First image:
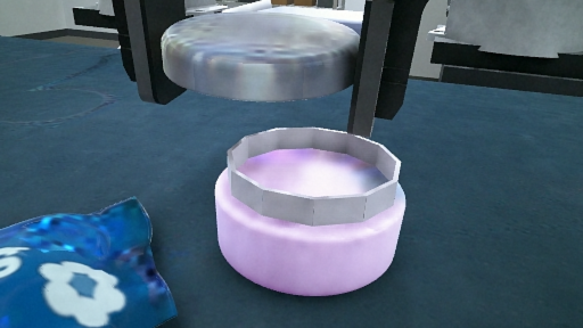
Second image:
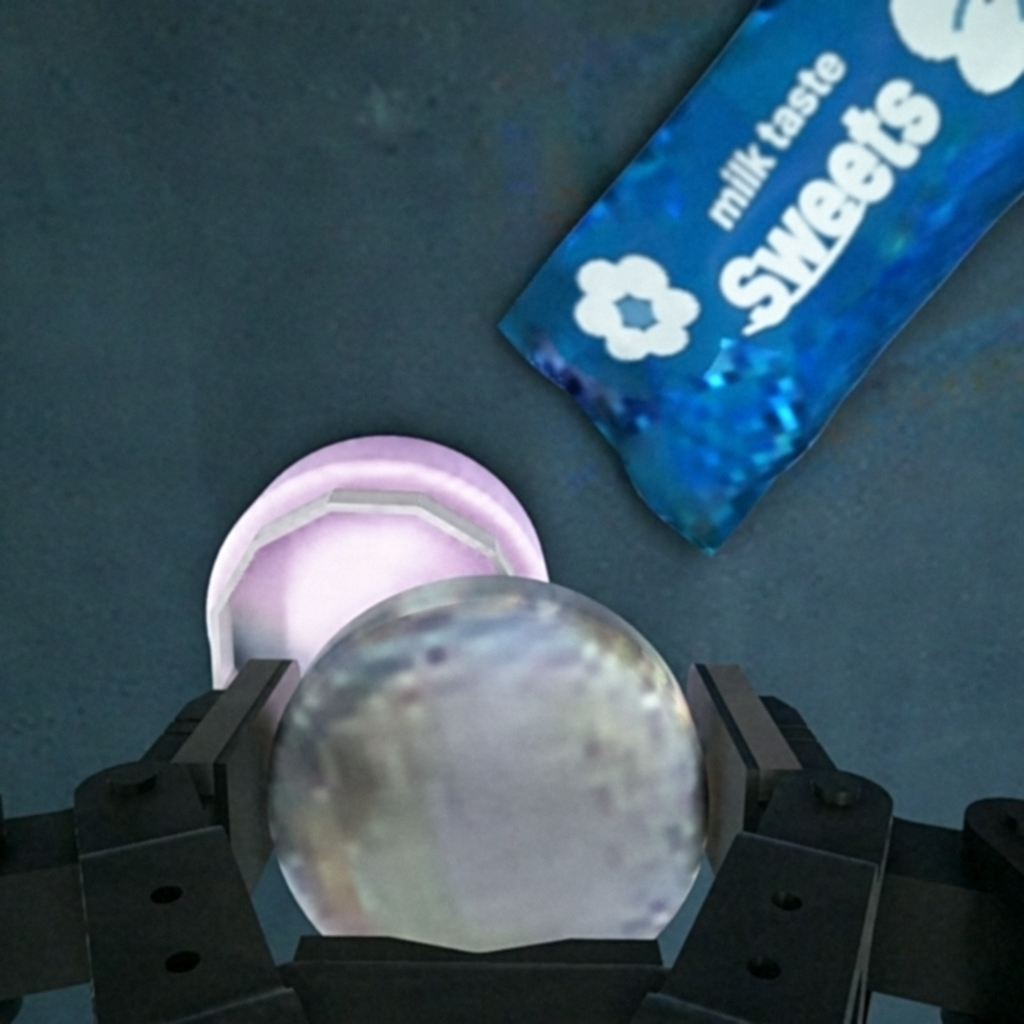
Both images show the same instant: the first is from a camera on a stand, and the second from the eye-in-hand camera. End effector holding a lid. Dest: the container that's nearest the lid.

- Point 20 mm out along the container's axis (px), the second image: [357, 720]
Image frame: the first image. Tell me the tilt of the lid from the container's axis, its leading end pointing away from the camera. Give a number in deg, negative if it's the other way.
+6
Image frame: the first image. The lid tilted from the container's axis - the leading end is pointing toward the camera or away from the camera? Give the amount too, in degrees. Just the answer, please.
Away, 6°
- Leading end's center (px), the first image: [263, 65]
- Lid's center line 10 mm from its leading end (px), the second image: [488, 813]
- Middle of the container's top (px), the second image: [373, 657]
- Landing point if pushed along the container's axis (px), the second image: [489, 691]
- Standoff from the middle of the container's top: 25 mm
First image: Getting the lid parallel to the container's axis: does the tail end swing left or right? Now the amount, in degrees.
0°
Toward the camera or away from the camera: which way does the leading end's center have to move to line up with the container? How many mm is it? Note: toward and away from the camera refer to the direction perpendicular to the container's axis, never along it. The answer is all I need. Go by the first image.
Toward, 11 mm
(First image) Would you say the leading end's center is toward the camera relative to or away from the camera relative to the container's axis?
Away
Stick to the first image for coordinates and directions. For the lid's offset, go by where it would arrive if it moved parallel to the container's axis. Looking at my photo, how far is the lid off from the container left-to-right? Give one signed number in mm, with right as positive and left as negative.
-17 mm
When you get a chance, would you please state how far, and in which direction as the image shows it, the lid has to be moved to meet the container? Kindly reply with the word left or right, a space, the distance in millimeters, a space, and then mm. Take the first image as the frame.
right 17 mm
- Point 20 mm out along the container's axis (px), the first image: [318, 93]
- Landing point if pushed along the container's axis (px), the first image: [262, 140]
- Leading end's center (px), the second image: [489, 776]
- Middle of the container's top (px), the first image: [313, 156]
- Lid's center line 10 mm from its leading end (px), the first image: [264, 32]
